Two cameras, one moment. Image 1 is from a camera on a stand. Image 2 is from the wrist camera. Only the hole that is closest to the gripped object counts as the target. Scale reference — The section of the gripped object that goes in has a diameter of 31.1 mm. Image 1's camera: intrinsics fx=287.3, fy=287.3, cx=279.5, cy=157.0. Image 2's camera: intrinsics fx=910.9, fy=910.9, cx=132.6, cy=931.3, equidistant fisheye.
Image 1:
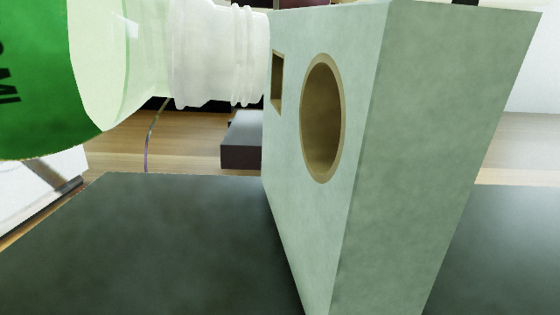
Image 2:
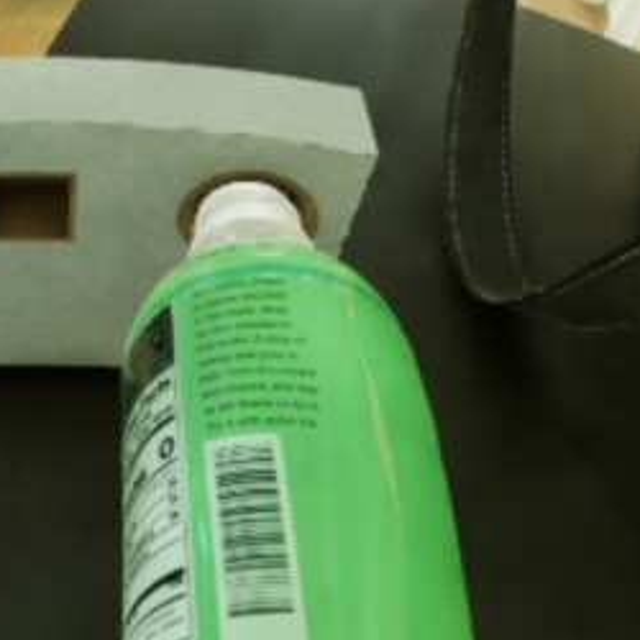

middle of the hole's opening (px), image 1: [317, 120]
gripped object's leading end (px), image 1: [260, 60]
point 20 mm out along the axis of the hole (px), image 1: [255, 120]
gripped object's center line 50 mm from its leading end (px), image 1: [65, 35]
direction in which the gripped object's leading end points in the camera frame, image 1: [0.96, 0.04, 0.26]
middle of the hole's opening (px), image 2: [248, 220]
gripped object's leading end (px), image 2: [245, 217]
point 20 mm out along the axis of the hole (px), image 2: [252, 265]
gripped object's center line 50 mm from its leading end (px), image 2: [261, 337]
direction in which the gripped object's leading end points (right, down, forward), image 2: [0.00, -0.99, 0.16]
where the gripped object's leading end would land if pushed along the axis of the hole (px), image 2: [241, 177]
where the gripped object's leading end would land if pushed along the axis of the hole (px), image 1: [318, 62]

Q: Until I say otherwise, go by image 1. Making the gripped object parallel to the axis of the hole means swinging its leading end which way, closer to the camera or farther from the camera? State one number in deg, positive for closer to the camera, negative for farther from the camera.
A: 1

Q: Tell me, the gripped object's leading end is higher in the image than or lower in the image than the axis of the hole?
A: higher

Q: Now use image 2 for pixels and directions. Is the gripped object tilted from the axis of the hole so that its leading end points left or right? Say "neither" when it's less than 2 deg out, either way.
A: neither

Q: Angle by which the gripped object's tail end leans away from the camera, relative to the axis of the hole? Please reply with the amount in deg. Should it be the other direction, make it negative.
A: -5

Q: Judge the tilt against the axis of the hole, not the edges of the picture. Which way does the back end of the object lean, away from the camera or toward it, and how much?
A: Toward the camera, 5 degrees.
